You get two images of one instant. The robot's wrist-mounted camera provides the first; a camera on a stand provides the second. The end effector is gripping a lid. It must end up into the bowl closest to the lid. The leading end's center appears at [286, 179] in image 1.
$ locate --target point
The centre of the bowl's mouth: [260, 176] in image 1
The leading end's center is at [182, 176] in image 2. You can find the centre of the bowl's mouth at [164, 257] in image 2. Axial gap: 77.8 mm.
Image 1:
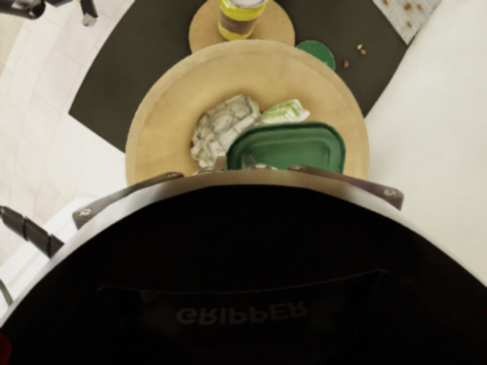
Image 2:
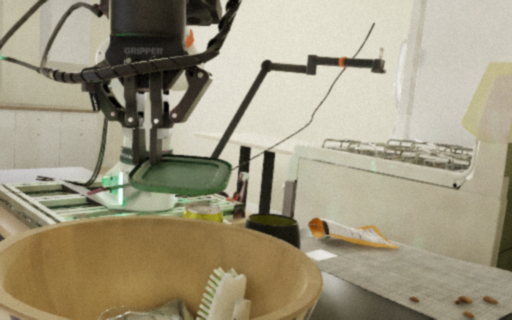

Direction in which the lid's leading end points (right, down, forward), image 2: [-0.06, 0.95, 0.31]
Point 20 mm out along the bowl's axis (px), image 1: [263, 181]
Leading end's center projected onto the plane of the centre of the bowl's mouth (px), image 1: [265, 156]

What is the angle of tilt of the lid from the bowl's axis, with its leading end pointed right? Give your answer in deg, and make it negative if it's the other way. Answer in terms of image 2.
3

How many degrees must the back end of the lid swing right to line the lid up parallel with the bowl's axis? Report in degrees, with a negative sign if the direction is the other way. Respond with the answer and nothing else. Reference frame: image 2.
3

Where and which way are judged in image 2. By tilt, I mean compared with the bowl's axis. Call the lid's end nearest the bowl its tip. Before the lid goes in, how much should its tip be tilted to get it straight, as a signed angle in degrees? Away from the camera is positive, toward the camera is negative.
-10°

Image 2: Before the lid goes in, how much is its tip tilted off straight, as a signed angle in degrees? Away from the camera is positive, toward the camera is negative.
+10°
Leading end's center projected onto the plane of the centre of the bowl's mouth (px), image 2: [176, 251]
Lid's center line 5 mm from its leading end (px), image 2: [182, 171]

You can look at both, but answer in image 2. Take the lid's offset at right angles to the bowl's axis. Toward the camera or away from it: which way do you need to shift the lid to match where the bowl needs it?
Toward

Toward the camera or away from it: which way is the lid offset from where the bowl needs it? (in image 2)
Away
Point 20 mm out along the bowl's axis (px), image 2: [165, 237]

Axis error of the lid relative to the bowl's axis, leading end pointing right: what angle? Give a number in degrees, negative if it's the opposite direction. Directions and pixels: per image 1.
0
